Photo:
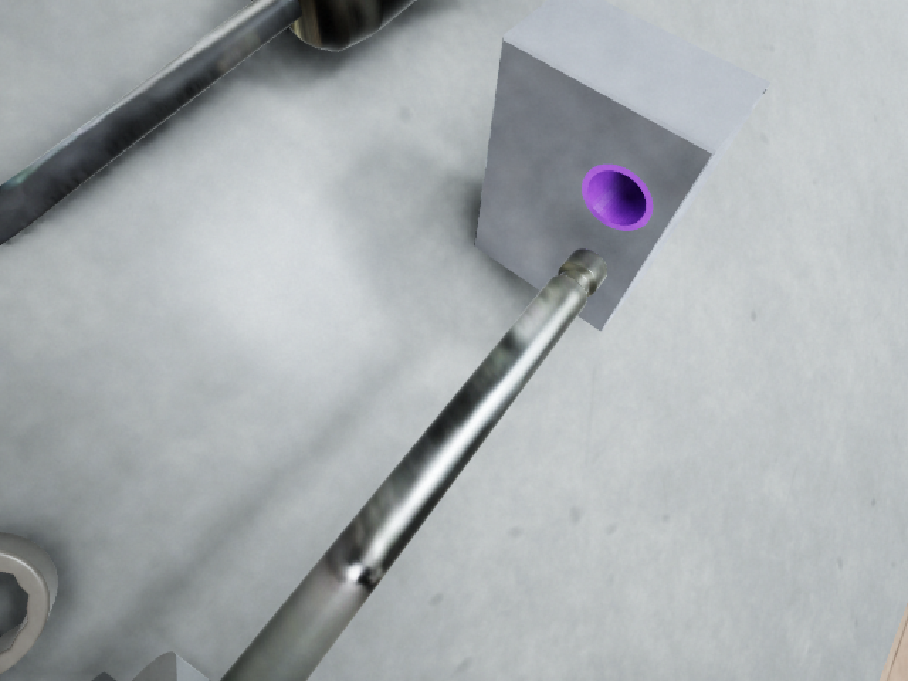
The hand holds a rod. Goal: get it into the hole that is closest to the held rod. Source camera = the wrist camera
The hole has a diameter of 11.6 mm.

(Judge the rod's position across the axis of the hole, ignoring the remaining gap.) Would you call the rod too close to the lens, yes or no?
No

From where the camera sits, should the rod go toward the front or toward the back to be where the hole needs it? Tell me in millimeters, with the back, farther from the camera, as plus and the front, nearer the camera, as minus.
-9.0 mm

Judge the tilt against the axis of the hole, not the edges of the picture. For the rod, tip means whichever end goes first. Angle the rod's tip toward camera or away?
toward
